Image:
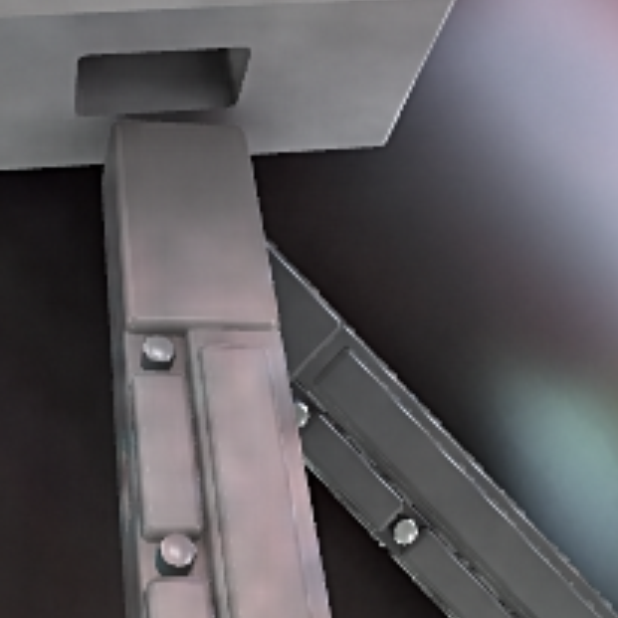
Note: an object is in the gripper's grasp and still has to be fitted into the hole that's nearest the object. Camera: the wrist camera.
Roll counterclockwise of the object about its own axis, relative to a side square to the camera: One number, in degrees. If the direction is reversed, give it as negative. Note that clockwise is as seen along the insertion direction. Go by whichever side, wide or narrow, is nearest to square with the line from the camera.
-13
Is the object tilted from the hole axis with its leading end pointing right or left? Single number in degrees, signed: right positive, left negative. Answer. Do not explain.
1
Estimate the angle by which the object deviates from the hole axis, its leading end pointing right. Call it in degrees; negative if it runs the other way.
1
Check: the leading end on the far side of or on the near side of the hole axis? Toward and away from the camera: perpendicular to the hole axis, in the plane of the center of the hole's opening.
Far side
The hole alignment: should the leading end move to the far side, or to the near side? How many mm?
13.1 mm to the near side
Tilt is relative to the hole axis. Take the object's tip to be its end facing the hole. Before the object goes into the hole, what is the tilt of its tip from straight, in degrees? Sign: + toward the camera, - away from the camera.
-18°
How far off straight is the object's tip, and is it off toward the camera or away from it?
18°, away from the camera
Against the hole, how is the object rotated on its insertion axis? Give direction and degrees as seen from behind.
Clockwise 5°
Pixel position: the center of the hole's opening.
(160, 82)
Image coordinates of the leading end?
(172, 151)
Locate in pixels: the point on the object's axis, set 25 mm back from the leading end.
(190, 302)
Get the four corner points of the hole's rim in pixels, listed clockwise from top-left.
(77, 55), (252, 46), (236, 107), (73, 116)
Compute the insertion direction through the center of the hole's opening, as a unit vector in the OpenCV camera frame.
[-0.11, -0.83, 0.54]
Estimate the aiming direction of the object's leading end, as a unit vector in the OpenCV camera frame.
[-0.08, -0.62, 0.78]
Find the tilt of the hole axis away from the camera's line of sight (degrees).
61
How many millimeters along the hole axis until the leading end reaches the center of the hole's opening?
3.3 mm
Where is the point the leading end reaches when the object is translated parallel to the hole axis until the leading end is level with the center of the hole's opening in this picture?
(169, 129)
